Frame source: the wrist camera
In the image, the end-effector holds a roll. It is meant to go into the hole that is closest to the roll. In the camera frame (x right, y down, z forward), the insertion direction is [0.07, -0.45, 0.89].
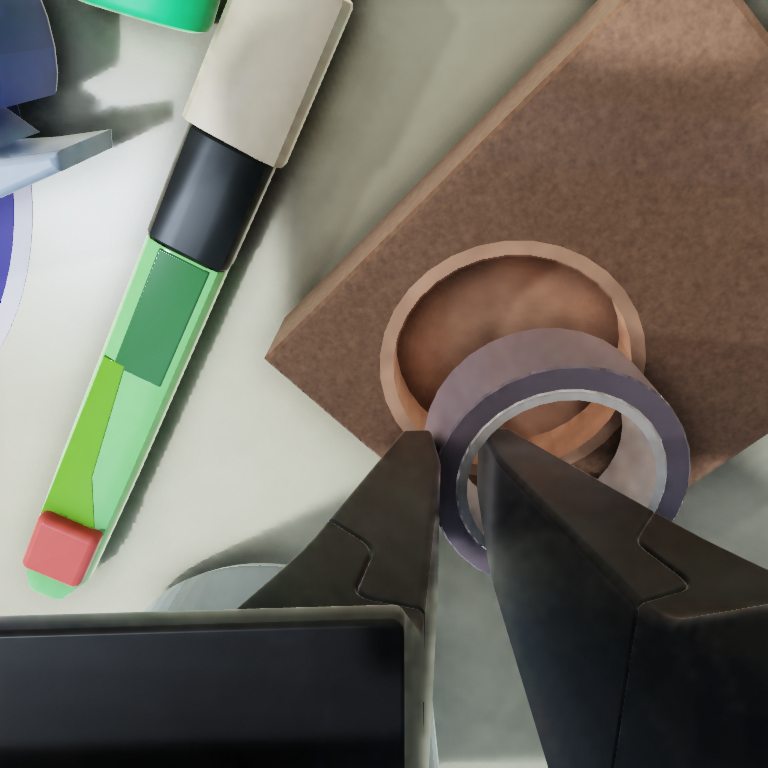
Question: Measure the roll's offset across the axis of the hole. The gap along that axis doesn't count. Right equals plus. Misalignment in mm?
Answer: 2 mm

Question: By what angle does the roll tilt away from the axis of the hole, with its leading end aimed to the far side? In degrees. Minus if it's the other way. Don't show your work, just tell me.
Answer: +1

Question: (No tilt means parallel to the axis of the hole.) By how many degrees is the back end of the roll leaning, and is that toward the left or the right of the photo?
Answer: 6°, toward the right.

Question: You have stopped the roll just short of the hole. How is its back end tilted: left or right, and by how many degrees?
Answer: Right, 6°

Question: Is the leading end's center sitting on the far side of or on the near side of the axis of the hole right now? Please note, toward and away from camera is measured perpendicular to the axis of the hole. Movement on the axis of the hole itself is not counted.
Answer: Far side

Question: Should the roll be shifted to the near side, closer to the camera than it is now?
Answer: Yes

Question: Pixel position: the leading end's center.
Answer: [538, 435]

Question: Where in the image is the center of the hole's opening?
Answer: [510, 369]

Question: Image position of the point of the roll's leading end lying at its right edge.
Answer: [652, 406]

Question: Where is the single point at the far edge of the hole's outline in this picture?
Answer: [532, 465]

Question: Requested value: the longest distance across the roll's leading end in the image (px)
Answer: 232

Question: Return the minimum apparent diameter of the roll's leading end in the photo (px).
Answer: 198

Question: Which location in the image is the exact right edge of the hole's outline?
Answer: [630, 343]

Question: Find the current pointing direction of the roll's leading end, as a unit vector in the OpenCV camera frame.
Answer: [-0.03, -0.41, 0.91]

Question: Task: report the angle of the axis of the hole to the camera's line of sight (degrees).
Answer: 26

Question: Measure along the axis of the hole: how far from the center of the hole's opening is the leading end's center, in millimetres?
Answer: 4 mm

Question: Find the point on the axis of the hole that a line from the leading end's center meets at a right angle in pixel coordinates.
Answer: [512, 379]

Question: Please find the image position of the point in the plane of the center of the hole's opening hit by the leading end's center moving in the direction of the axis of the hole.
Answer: [535, 424]
